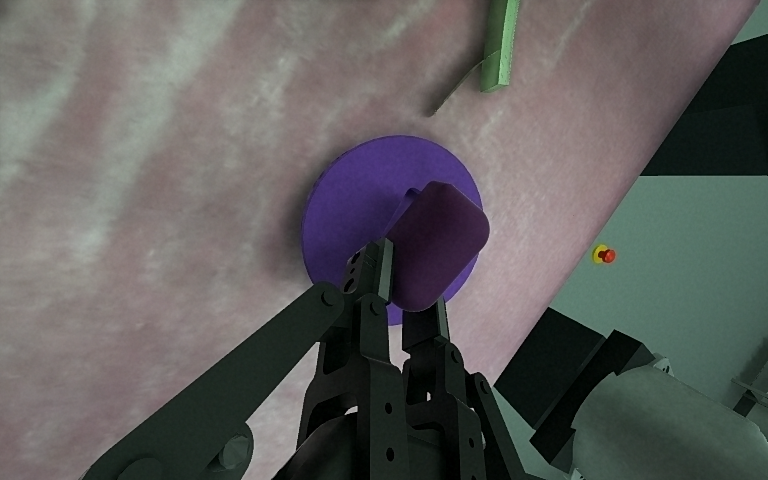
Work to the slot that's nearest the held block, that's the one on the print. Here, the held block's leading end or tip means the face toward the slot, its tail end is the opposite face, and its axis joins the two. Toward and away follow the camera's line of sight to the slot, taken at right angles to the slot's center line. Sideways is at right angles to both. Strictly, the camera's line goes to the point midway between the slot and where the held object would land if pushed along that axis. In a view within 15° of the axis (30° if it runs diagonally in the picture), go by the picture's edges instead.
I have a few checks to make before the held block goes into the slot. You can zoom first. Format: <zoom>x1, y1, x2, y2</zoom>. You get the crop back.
<zoom>280, 120, 510, 350</zoom>
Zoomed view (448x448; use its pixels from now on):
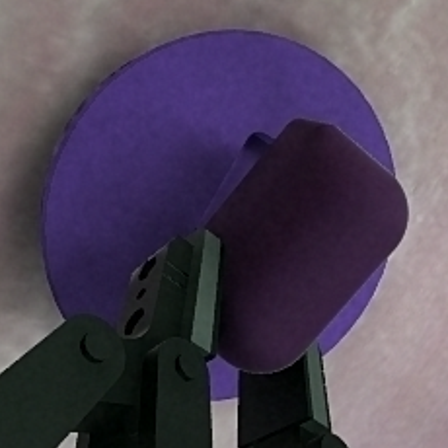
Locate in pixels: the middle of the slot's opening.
(239, 230)
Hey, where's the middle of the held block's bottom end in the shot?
(258, 228)
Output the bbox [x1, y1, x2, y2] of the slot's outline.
[156, 125, 317, 327]
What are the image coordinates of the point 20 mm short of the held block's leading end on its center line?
(285, 251)
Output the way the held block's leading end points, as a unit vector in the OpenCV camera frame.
[-0.25, -0.30, 0.92]
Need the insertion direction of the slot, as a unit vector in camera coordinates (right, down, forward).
[-0.30, -0.23, 0.93]
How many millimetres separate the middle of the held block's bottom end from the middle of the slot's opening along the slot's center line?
25.3 mm
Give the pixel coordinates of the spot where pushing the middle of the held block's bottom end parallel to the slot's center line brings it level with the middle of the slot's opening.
(227, 211)
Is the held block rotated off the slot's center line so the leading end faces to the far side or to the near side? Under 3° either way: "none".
none
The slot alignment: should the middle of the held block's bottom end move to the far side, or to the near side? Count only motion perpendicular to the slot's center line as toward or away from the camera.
far side
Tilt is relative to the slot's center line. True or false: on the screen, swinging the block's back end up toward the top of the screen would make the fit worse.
False
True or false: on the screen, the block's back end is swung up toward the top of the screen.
False
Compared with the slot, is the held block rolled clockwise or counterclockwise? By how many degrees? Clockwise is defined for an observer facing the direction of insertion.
8° clockwise
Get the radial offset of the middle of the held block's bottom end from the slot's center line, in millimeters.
8.1
